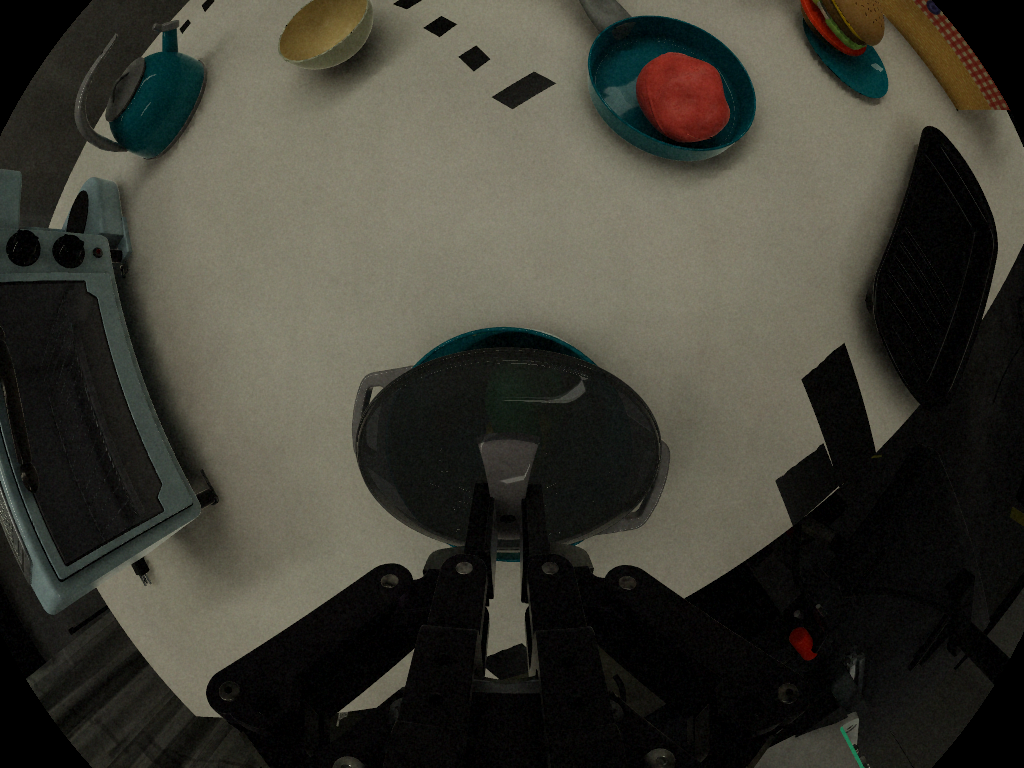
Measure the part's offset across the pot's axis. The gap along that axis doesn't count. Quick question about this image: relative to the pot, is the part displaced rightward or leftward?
It's displaced rightward.

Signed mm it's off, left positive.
-4 mm

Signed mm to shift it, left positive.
4 mm

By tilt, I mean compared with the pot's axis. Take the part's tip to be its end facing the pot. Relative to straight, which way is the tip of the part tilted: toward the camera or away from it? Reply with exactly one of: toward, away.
toward

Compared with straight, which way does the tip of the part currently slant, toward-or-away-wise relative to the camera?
Toward the camera

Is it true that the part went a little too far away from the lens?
No

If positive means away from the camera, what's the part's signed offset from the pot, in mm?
-5 mm

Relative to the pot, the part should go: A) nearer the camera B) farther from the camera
B

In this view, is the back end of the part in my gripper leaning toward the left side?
No
